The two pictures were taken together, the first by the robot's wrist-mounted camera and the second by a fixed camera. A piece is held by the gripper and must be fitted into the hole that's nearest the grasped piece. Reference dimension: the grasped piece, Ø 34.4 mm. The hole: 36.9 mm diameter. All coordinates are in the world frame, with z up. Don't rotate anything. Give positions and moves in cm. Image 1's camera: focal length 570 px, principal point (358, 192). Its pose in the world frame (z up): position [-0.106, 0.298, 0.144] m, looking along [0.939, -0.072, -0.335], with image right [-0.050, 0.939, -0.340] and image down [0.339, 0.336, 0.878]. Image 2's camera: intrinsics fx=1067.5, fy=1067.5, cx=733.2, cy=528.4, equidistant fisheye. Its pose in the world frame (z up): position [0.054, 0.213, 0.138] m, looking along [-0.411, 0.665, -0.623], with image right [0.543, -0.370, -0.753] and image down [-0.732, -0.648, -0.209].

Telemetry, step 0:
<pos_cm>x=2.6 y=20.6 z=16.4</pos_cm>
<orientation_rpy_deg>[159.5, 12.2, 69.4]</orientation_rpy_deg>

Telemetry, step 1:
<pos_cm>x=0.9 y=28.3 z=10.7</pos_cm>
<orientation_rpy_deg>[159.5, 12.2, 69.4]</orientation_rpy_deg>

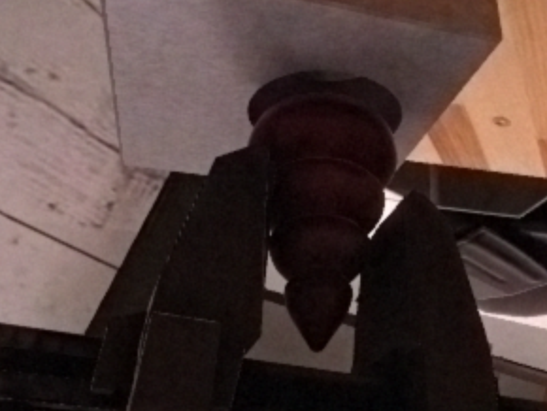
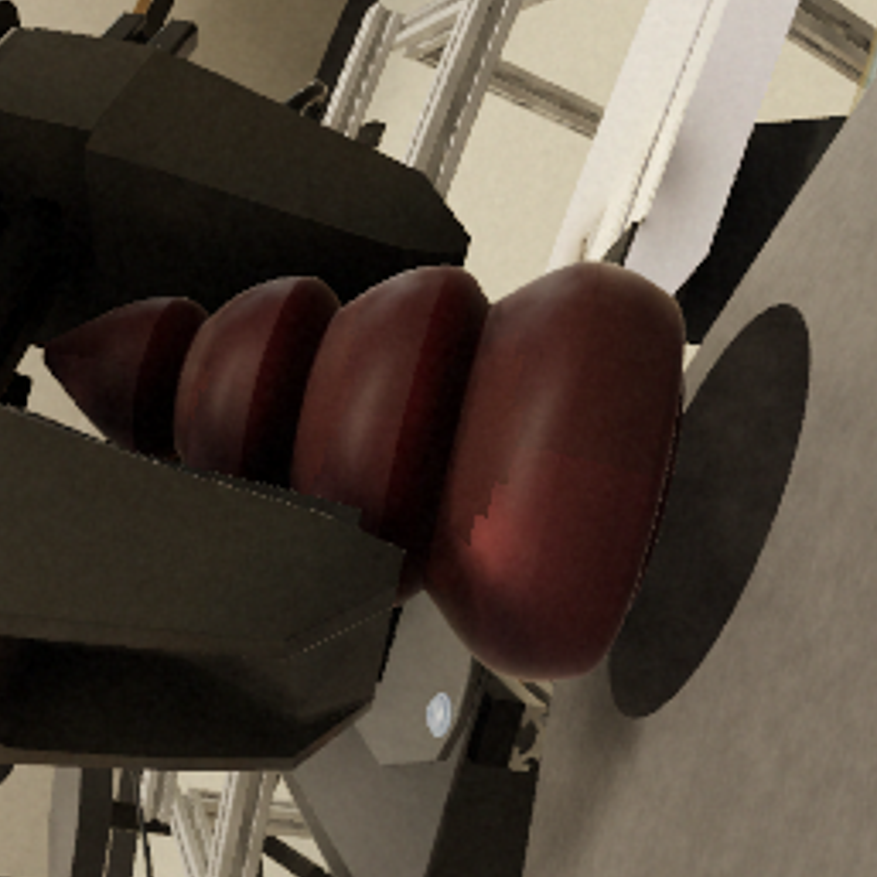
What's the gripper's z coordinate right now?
10.7 cm

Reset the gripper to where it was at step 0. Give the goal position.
x=2.6 y=20.6 z=16.4

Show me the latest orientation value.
[159.5, 12.2, 69.4]

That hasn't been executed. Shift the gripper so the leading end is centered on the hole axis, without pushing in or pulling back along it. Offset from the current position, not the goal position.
x=0.0 y=0.0 z=0.0
